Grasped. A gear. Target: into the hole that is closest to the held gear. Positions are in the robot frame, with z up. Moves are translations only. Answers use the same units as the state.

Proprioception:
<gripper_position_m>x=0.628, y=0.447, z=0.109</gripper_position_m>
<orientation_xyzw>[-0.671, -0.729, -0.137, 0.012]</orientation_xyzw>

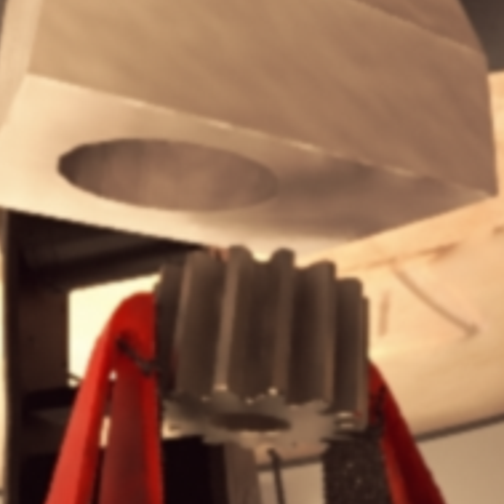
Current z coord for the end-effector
0.109
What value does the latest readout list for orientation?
[-0.671, -0.729, -0.137, 0.012]
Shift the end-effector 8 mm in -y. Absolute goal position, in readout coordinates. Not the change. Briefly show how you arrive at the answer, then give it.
Now at x=0.628, y=0.447, z=0.109
Move by x=0.000, y=-0.008, z=0.000
x: 0.628 + 0.000 = 0.628
y: 0.447 - 0.008 = 0.439
z: 0.109 + 0.000 = 0.109
Answer: x=0.628, y=0.439, z=0.109
